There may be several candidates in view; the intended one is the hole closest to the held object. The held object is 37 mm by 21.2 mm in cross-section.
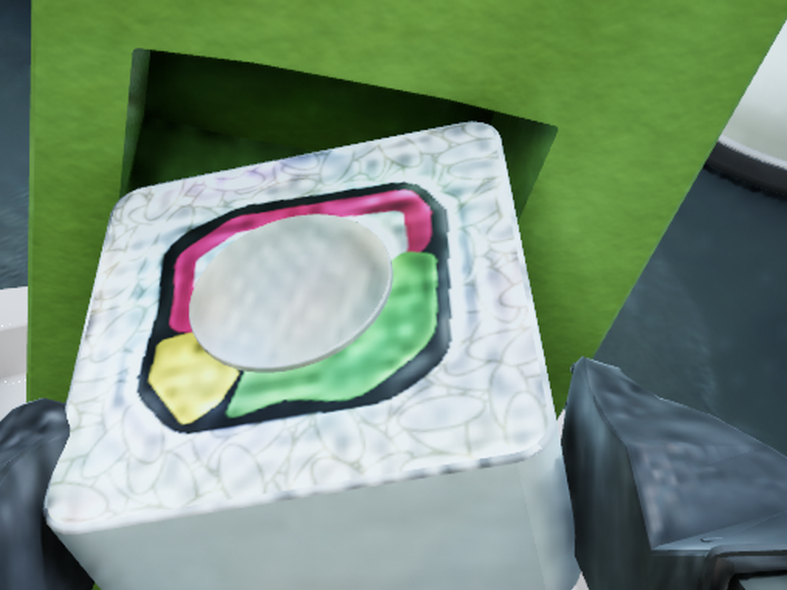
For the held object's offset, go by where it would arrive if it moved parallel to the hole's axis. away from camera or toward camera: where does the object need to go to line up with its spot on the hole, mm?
toward camera, 5 mm

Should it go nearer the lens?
Yes

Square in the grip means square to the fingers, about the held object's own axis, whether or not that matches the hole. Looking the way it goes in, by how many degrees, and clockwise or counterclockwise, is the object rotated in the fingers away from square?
It's rotated 11° counterclockwise away from square.

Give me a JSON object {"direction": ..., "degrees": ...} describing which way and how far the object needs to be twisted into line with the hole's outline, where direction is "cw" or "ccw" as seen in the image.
{"direction": "cw", "degrees": 26}

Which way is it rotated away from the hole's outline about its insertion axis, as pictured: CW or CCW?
CCW
